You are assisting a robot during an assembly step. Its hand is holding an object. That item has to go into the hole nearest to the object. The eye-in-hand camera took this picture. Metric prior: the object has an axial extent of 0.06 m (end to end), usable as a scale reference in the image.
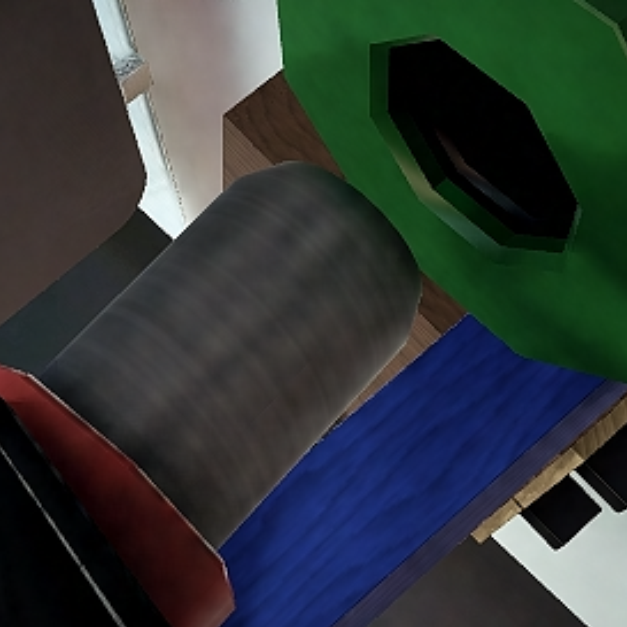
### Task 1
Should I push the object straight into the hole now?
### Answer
No. Tilt the object's rear end 6 deg toward the top of the picture and 3 deg away from the viewer, pivoting on its leading end. Shift the object 2 mm toward the bottom of the picture. Then slide it straight in.
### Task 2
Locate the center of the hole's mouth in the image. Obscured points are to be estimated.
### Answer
[467, 158]
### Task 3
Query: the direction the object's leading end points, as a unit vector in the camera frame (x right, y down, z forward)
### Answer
[0.67, -0.71, 0.22]
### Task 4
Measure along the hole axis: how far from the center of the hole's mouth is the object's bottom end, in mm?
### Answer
16 mm
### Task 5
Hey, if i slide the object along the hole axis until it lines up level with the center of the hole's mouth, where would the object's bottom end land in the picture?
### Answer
[454, 146]
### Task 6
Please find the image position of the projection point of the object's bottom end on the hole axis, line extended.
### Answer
[358, 248]
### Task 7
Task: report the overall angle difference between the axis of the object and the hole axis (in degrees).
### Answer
7 deg
